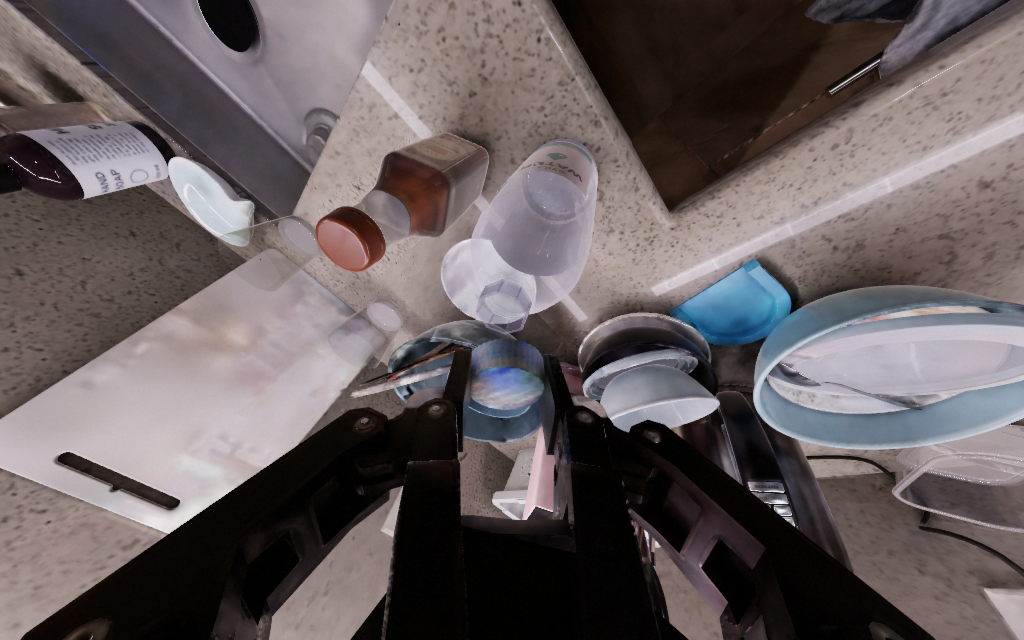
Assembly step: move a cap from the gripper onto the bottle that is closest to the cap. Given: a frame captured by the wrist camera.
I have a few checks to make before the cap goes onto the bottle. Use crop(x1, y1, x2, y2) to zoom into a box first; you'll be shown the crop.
crop(440, 260, 600, 420)
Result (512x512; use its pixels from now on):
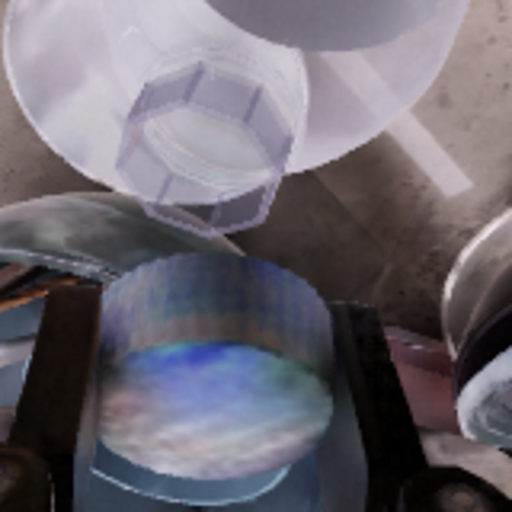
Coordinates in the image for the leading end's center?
(212, 330)
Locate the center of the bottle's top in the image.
(195, 172)
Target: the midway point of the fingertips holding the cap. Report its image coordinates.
(209, 353)
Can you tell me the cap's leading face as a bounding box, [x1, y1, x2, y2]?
[92, 249, 331, 397]
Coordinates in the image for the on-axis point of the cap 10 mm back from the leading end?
(210, 391)
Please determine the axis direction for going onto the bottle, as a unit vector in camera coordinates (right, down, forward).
[0.24, -0.63, 0.74]
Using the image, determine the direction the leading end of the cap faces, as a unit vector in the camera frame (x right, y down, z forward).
[0.01, -0.69, 0.72]
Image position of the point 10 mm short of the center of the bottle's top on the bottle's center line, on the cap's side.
(177, 213)
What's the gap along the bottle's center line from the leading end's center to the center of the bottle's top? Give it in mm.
27 mm
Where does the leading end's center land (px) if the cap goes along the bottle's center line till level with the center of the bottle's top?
(255, 205)
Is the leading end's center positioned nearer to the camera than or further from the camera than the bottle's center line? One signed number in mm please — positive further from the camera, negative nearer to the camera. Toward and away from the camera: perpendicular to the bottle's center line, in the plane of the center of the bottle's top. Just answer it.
2
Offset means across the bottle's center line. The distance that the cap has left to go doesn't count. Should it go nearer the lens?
Yes
